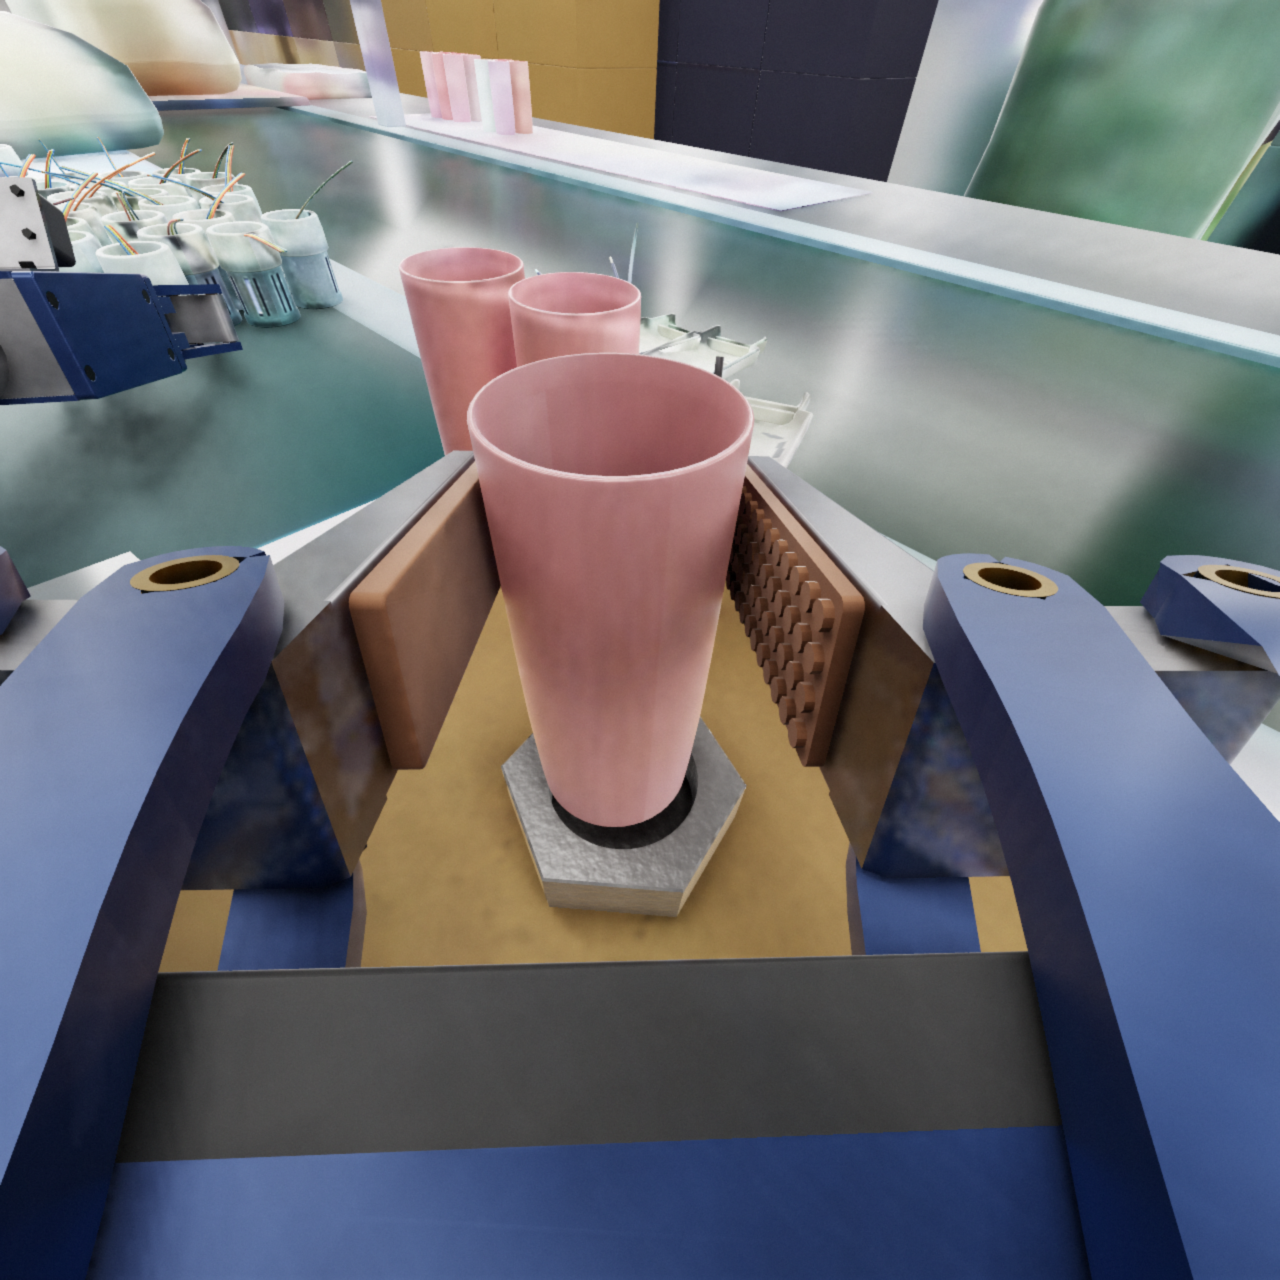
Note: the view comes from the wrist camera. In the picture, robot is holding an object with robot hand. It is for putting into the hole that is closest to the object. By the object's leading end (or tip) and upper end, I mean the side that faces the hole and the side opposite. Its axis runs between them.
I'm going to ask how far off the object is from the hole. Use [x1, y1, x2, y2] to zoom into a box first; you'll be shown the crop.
[340, 320, 960, 940]
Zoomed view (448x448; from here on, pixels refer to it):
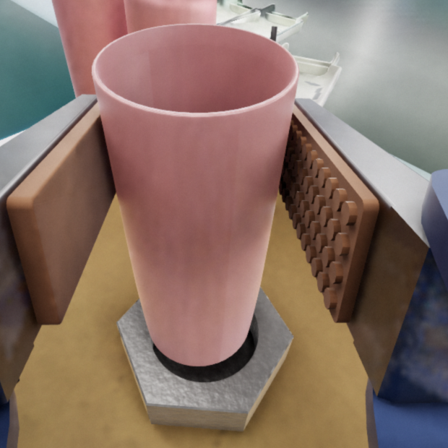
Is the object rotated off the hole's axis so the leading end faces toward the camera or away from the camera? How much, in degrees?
Toward, 1.1°
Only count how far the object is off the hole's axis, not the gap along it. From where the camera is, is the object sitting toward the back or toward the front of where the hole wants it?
back
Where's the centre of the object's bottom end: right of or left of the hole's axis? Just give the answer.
Left
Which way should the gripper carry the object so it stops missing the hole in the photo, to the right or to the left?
It should carry it to the right.
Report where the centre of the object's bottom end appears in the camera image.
(199, 319)
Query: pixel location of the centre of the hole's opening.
(204, 328)
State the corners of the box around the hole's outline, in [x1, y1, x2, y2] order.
[150, 283, 258, 382]
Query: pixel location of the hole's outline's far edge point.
(205, 283)
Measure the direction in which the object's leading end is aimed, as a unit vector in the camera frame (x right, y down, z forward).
[-0.03, 0.68, 0.73]
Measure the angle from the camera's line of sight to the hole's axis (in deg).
28.4°
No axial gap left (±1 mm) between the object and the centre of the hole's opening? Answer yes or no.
Yes
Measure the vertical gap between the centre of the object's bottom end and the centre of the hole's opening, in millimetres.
0.4 mm
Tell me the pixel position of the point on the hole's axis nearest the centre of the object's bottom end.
(204, 328)
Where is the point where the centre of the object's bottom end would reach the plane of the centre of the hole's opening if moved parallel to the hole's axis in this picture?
(199, 319)
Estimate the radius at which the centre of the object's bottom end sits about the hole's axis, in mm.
4.0 mm
